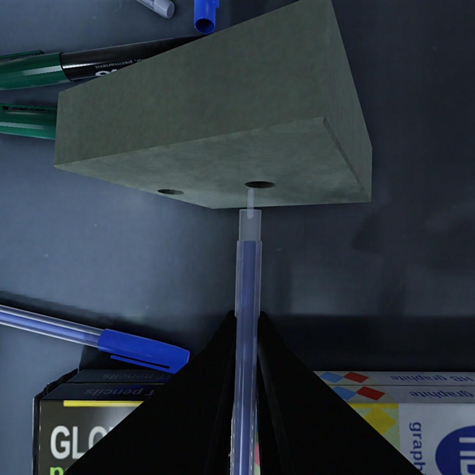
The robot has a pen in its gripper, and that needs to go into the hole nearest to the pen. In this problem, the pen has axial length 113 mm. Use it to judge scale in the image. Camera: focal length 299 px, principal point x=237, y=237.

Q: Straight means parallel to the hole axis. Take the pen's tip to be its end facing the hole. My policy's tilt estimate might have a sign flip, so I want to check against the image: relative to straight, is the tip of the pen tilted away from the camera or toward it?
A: The tip is tilted toward the camera.
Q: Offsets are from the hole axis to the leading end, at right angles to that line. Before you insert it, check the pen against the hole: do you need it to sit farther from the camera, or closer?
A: Closer
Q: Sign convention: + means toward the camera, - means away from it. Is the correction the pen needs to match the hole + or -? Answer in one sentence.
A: The correction is +.
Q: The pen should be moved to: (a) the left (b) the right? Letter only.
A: b
